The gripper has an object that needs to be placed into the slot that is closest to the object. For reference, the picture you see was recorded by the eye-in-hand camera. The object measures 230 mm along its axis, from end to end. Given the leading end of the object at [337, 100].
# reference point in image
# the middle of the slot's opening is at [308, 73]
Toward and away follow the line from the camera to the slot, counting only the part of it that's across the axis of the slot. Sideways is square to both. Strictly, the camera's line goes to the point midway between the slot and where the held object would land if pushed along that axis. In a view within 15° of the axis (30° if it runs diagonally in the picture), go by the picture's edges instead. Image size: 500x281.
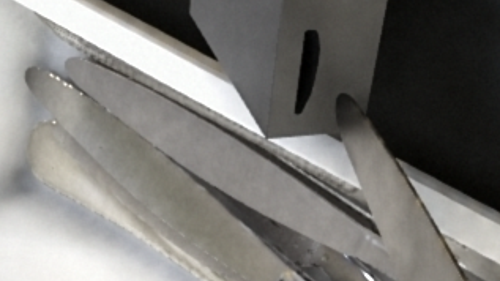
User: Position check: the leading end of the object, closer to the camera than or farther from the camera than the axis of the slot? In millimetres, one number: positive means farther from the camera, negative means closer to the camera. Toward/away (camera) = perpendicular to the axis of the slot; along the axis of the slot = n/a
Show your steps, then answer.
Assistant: Leading end at [337, 100], slot at [308, 73]
Gap along the axis ≈ 2.4 mm
Pushed straight in, it lands at [333, 94]
Its miss has a component of 32.1 px farther from the camera
Scale that way ≈ 4.11 px/mm
Offset = 32.1 / 4.11 = 7.8 mm
Final answer: +7.8

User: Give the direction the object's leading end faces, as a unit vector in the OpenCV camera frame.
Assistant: [-0.37, -0.65, 0.66]

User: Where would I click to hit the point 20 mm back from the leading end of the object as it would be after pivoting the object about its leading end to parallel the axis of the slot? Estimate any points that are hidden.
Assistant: [379, 157]

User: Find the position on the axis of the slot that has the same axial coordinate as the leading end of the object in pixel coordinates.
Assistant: [312, 79]
